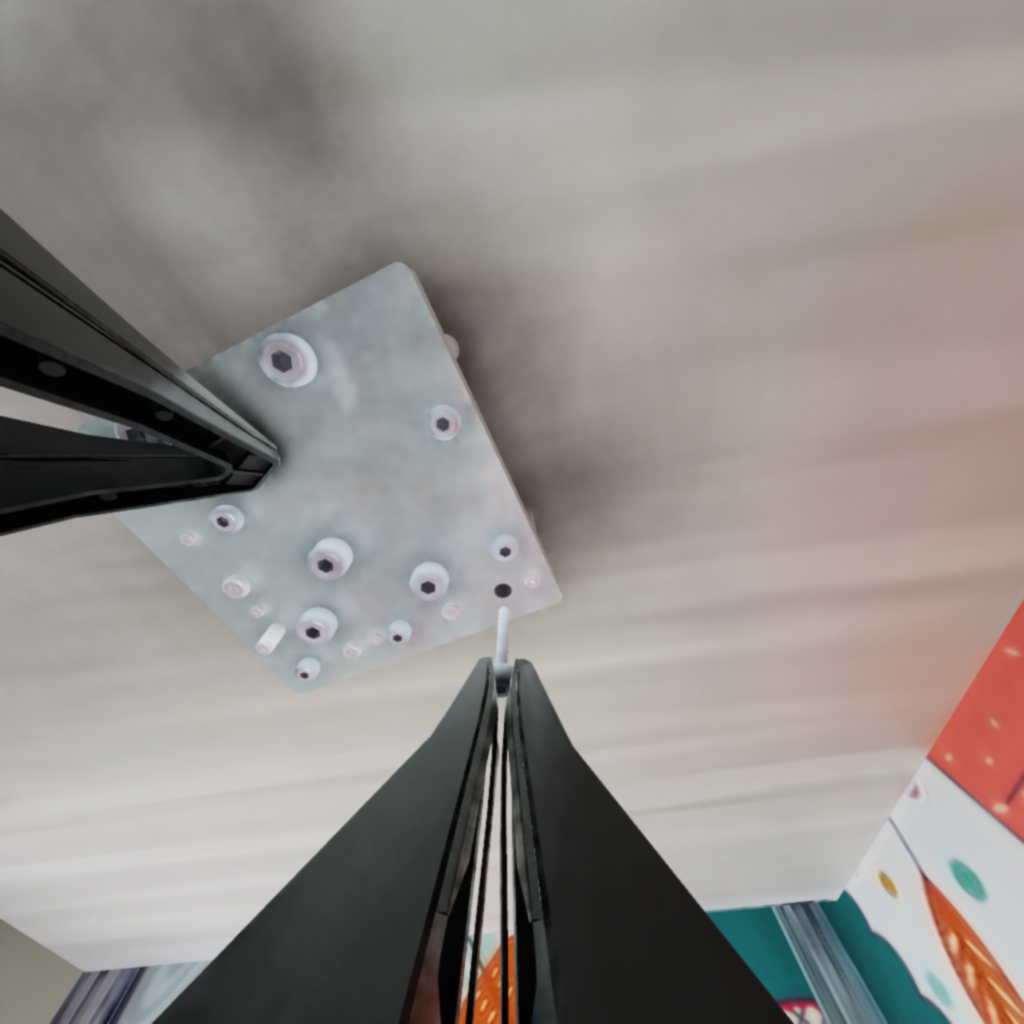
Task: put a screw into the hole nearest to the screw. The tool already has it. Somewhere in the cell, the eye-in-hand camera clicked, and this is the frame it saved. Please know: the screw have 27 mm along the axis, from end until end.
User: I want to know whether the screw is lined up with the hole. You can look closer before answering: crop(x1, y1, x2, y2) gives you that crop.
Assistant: crop(410, 540, 590, 720)
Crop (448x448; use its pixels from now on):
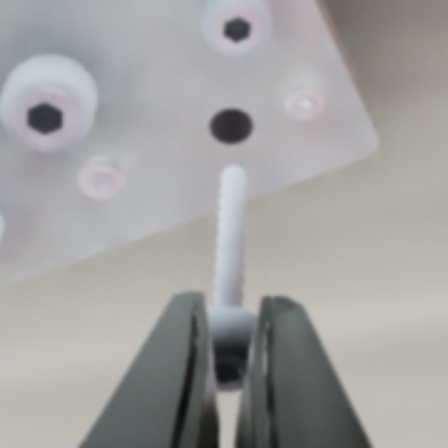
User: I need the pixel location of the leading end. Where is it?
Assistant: [234, 173]
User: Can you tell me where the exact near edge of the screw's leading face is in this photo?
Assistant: [233, 163]
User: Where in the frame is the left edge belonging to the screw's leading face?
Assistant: [220, 173]
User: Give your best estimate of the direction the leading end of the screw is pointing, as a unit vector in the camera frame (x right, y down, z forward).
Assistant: [0.01, -0.50, 0.87]
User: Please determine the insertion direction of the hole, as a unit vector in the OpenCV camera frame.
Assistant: [-0.04, -0.43, 0.90]
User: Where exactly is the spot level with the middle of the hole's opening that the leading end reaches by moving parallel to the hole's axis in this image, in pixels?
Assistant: [231, 101]
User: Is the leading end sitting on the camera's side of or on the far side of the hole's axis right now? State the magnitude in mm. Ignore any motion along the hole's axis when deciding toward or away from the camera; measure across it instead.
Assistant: camera's side, 4 mm
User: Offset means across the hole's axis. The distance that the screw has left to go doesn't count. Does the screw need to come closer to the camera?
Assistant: No.
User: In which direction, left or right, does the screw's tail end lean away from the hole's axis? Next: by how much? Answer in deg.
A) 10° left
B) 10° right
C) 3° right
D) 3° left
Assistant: D
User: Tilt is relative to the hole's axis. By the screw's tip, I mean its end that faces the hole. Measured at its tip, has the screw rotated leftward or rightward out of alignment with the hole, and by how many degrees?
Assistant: Rightward, 3°
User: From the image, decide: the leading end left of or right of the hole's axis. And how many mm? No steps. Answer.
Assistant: 0 mm
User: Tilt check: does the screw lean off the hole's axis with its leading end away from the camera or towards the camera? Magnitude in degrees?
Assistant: towards, 5°
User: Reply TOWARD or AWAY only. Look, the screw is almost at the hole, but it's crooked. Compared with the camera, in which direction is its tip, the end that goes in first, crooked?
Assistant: TOWARD
